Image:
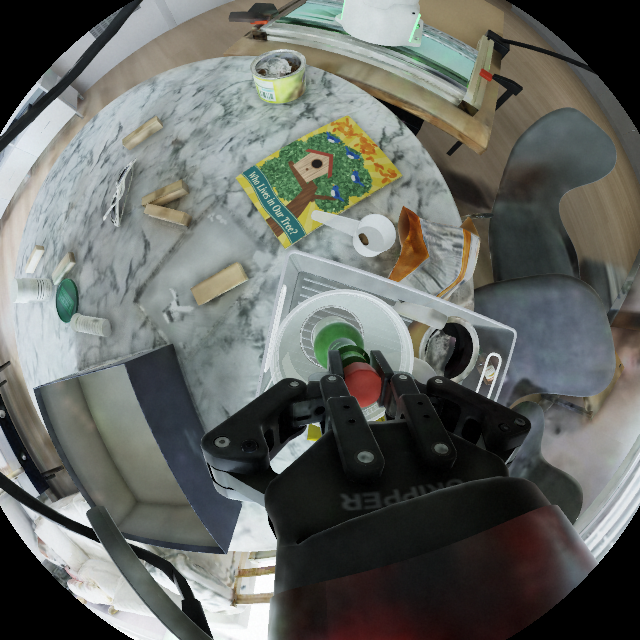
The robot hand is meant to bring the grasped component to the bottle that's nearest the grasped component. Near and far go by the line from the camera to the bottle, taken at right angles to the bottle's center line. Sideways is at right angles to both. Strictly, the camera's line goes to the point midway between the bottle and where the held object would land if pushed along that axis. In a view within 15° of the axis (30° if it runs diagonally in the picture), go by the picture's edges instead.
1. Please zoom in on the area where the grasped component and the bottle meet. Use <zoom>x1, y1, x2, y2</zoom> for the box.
<zoom>300, 350, 400, 450</zoom>
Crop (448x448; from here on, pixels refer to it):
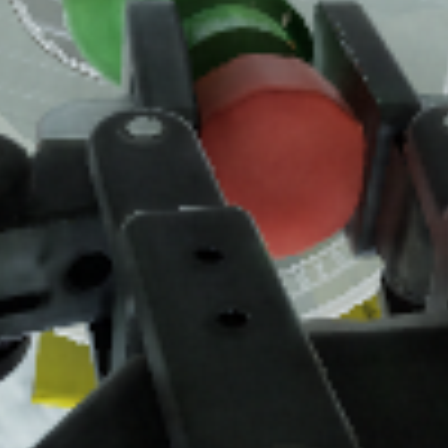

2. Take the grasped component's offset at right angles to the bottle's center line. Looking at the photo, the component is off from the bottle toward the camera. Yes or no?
No

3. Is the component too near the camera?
No

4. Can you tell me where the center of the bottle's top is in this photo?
(240, 100)

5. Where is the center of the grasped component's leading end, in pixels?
(259, 135)

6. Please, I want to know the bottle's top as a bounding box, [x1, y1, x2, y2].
[165, 27, 313, 170]

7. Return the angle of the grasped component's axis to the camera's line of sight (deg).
23°

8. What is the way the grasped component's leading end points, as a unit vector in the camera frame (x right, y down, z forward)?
[-0.04, -0.13, 0.99]

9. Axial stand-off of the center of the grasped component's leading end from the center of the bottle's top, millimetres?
2 mm

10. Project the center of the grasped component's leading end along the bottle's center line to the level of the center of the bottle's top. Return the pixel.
(256, 131)
